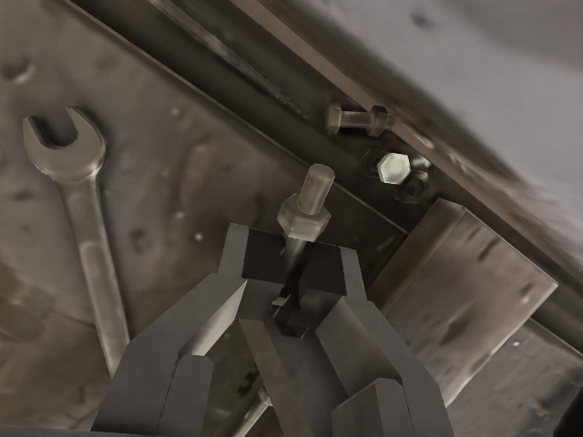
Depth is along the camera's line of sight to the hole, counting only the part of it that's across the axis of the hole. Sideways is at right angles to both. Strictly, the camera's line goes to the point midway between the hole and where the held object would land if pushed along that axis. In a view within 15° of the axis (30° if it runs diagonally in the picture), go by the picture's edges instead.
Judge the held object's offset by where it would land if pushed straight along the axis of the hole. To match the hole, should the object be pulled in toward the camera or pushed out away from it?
Pulled in
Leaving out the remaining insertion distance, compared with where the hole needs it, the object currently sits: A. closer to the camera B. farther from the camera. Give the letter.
B
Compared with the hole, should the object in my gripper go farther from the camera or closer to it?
It should go closer to the camera.
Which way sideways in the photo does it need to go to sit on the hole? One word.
right
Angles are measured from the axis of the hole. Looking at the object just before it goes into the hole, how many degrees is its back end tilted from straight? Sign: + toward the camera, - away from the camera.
-4°
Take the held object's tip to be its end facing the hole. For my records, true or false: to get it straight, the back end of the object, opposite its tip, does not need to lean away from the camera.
True
